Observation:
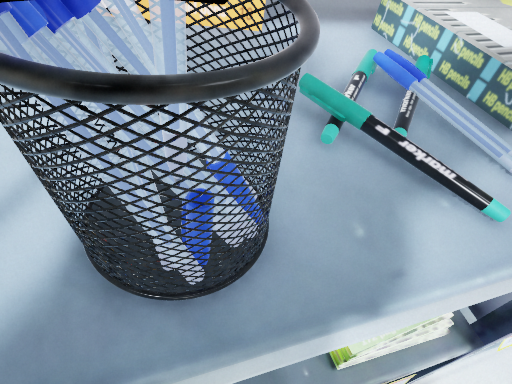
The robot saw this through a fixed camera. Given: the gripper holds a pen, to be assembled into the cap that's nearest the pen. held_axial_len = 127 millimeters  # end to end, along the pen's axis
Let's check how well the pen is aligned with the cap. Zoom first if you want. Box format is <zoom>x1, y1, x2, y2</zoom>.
<zoom>110, 140, 230, 260</zoom>
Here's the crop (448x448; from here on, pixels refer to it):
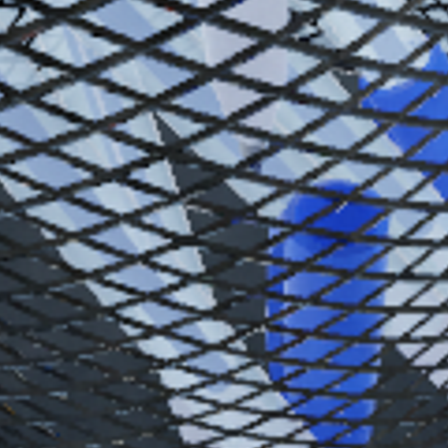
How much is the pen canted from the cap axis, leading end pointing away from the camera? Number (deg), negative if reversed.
-0.1
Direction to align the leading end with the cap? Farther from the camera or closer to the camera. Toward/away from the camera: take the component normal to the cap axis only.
closer
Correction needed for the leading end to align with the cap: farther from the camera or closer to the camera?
closer
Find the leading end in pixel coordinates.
(254,179)
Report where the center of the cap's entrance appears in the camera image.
(337,215)
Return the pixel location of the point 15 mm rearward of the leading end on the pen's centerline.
(247,51)
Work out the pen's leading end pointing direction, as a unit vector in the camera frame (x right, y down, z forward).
[-0.13, 0.68, 0.72]
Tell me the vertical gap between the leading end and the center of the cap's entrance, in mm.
1 mm
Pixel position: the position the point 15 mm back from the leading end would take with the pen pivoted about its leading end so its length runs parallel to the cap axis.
(249,51)
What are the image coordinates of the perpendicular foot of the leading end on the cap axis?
(337,206)
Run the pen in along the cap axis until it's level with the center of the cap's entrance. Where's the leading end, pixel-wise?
(255,189)
